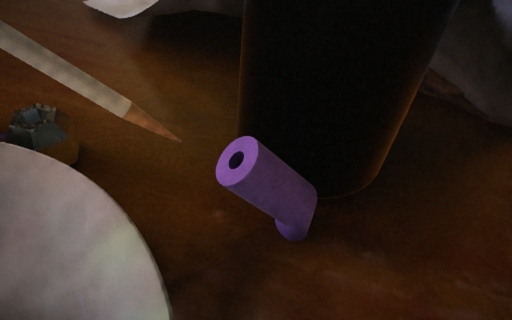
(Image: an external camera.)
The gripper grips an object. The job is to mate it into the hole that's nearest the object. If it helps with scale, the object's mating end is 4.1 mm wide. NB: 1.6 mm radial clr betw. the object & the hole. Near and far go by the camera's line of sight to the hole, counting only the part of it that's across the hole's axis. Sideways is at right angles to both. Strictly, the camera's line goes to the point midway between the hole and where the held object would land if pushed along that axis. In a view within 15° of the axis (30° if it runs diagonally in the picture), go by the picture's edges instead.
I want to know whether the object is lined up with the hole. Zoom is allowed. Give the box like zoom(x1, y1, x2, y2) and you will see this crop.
zoom(60, 30, 270, 240)
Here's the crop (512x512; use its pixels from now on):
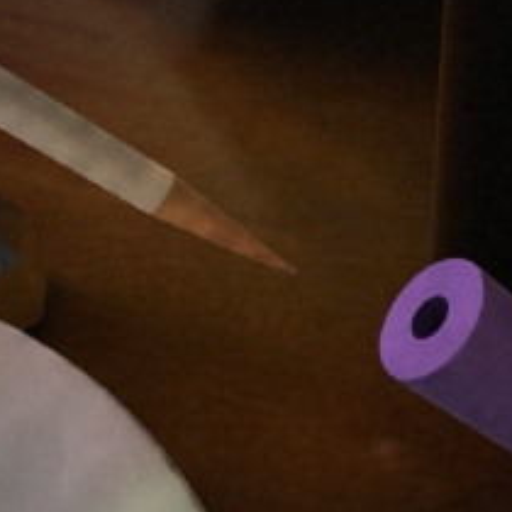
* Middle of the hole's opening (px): [429, 317]
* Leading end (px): [297, 275]
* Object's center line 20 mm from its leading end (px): [166, 196]
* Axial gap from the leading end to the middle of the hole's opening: 20 mm
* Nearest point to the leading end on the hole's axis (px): [332, 247]
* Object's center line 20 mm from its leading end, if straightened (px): [172, 192]
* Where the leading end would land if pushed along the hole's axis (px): [395, 341]
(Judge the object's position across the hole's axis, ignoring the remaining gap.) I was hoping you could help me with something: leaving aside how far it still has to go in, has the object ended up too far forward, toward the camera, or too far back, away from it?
back
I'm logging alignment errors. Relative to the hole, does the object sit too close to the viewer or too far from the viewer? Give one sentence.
It sits too far from the viewer.
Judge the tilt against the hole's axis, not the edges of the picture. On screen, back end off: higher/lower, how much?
Lower, 3°
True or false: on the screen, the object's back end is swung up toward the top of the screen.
False
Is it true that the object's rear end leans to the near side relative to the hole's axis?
No
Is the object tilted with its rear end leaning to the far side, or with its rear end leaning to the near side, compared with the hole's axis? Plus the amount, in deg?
3 degrees to the far side
